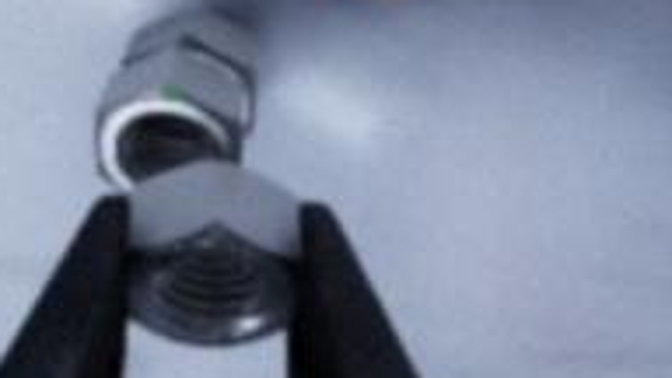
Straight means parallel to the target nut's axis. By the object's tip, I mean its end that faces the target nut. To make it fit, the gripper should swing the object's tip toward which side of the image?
Right
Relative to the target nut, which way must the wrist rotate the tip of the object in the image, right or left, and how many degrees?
Right, 6 degrees
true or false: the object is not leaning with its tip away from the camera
true
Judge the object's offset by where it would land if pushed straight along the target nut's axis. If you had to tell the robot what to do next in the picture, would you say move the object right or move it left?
I'd say move it left.
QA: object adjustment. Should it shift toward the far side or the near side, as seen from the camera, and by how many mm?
Far side, 1.6 mm
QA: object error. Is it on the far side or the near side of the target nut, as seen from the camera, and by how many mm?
Near side, 1.6 mm
